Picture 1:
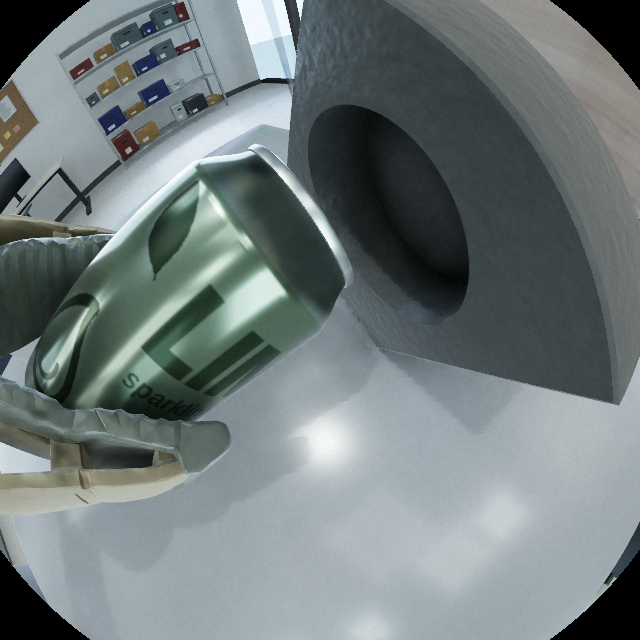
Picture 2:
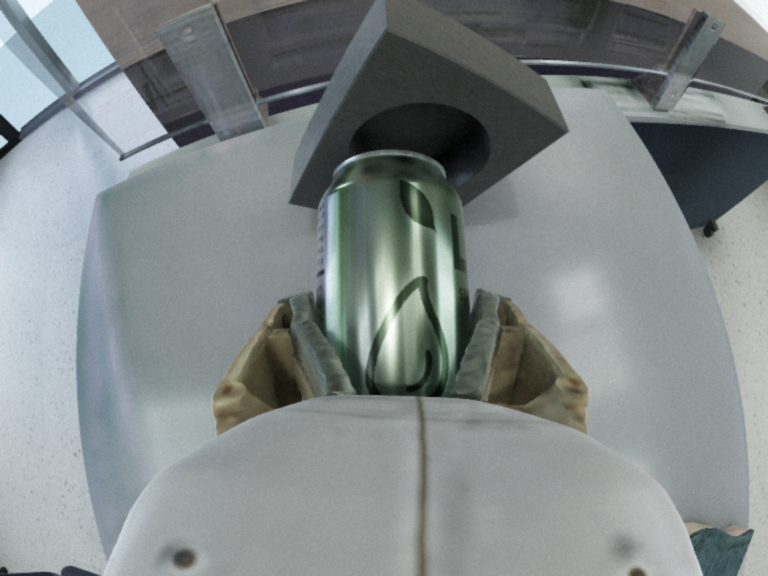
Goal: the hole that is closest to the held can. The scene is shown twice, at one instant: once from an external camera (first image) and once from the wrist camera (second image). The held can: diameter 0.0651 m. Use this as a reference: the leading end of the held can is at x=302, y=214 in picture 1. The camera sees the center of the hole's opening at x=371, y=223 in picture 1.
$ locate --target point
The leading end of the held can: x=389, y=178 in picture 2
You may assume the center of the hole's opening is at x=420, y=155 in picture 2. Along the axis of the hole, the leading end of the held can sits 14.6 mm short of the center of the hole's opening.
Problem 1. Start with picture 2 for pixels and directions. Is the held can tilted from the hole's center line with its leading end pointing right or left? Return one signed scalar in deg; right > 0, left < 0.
1
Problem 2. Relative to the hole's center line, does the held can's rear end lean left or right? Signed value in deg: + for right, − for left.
-1
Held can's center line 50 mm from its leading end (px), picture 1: x=179, y=310
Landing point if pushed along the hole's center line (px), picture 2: x=388, y=155
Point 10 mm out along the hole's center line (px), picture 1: x=343, y=238
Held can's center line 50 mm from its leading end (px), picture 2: x=392, y=282
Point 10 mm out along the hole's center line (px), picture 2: x=421, y=171
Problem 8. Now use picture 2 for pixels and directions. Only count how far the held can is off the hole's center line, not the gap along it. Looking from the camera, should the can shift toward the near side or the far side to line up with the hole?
Far side
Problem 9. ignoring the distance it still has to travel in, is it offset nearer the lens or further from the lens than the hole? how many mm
nearer the lens, 1.7 mm
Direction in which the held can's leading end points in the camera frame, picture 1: [0.81, -0.59, -0.02]
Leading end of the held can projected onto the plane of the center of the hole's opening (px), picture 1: x=340, y=195
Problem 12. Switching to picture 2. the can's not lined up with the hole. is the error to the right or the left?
to the left
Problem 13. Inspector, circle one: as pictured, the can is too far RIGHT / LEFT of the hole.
Left
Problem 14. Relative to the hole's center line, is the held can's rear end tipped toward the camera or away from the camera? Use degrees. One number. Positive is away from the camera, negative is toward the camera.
9
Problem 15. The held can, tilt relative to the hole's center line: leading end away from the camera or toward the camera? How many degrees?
Toward, 9 degrees
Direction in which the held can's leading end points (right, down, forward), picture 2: [-0.02, -0.99, 0.16]
